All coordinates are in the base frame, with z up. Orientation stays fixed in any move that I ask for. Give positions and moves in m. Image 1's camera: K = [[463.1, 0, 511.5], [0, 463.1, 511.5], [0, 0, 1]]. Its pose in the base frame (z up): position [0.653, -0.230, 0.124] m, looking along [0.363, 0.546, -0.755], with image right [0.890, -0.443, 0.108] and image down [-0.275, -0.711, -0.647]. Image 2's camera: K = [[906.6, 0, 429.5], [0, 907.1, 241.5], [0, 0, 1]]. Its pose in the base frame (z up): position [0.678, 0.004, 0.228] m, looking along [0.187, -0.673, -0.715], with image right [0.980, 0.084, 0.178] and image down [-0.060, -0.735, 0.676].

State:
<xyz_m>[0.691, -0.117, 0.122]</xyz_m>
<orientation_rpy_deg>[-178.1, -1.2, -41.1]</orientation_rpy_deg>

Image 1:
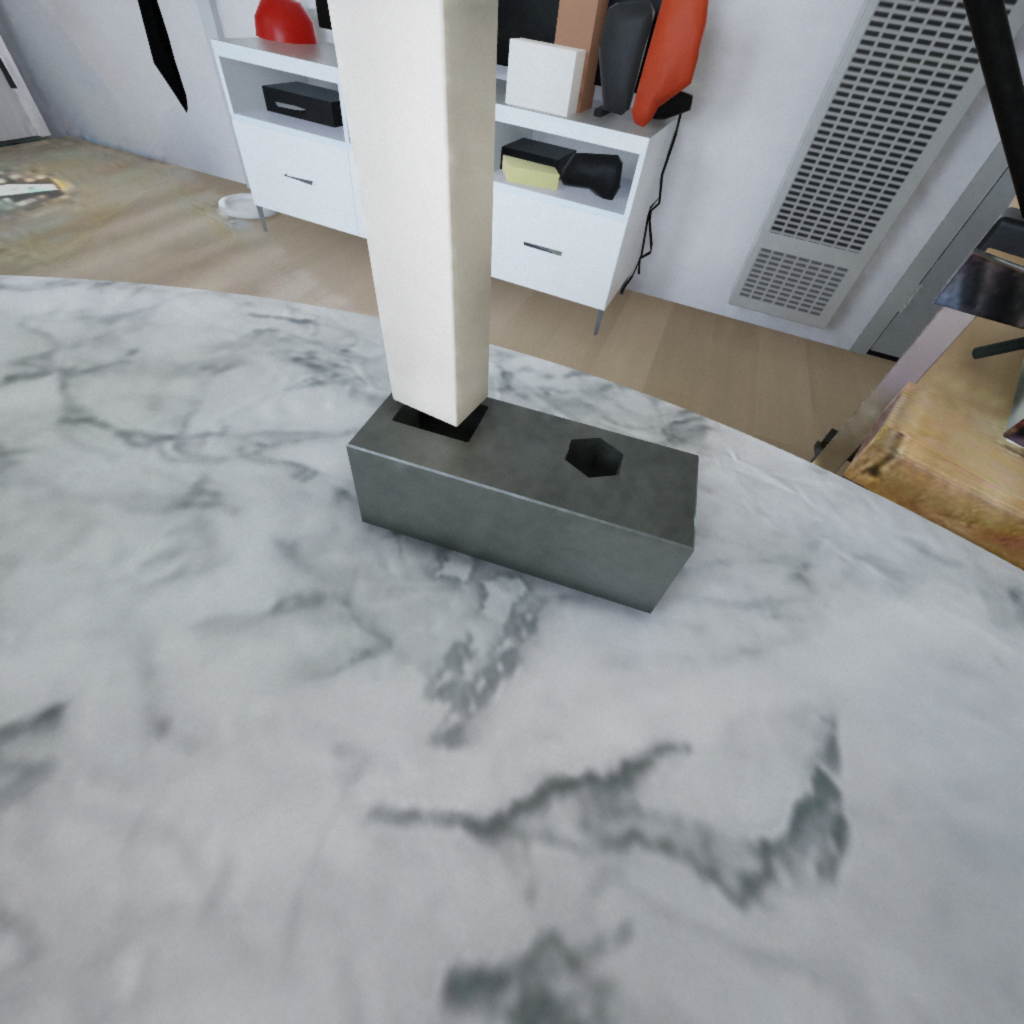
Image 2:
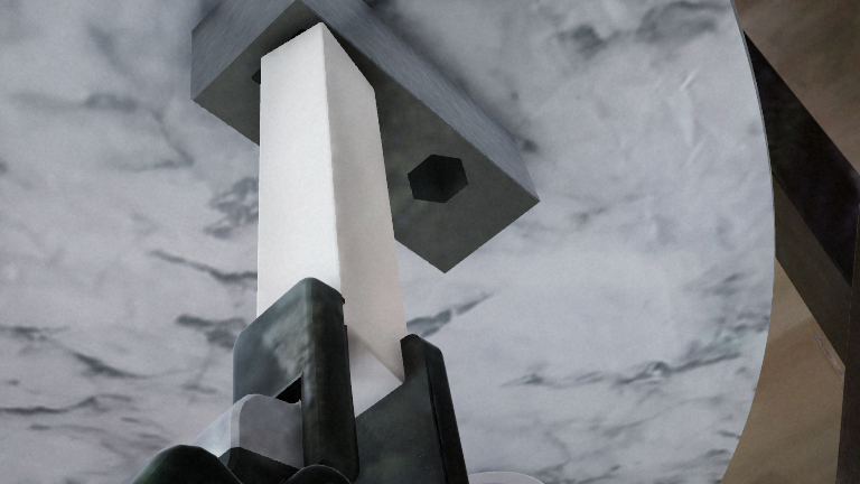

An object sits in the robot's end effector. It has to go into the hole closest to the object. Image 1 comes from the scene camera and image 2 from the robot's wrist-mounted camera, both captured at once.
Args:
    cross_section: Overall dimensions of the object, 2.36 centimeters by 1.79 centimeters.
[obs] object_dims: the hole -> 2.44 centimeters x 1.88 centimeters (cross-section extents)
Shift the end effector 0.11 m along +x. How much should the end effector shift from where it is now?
[0.110, 0.000, 0.000]

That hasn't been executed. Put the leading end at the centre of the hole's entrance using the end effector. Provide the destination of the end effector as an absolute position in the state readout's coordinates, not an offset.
[0.690, -0.121, 0.119]
